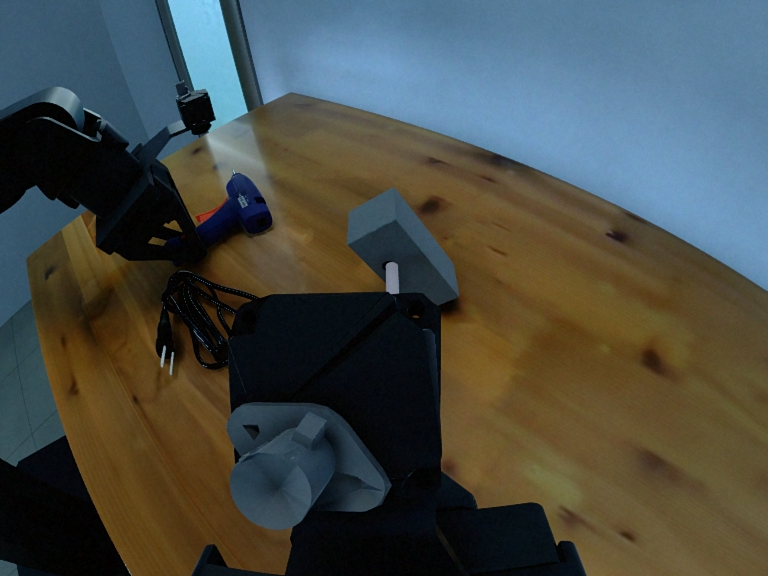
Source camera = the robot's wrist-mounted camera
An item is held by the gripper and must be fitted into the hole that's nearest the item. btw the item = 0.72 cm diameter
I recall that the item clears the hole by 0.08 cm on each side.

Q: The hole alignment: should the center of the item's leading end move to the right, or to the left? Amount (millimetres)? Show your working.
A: Leading end at [391, 265], hole at [389, 266]
Gap along the axis ≈ 5.7 mm
Pushed straight in, it lands at [391, 258]
Its miss has a component of 2.8 px to the right
Scale that way ≈ 1.64 px/mm
Offset = 2.8 / 1.64 = 1.7 mm
Answer: left, 1.7 mm
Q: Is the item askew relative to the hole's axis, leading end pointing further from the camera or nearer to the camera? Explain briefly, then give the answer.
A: If it were straight, the item would be seen about 46° from end-on
It's seen about 52° from end-on
Its back end leans 52 - 46 = 6° further from the camera, so its leading end points nearer to the camera
Answer: nearer
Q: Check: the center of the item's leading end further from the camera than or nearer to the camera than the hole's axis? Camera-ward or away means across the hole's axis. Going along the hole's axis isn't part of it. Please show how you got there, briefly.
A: Leading end at [391, 265], hole at [389, 266]
Gap along the axis ≈ 5.7 mm
Pushed straight in, it lands at [391, 258]
Its miss has a component of 7.2 px nearer to the camera
Scale that way ≈ 1.15 px/mm
Offset = 7.2 / 1.15 = 6.3 mm
Answer: nearer
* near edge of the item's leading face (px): [391, 261]
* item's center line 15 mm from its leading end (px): [392, 286]
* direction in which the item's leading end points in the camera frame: [-0.01, -0.82, 0.57]
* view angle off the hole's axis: 46°
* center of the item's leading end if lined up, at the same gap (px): [389, 272]
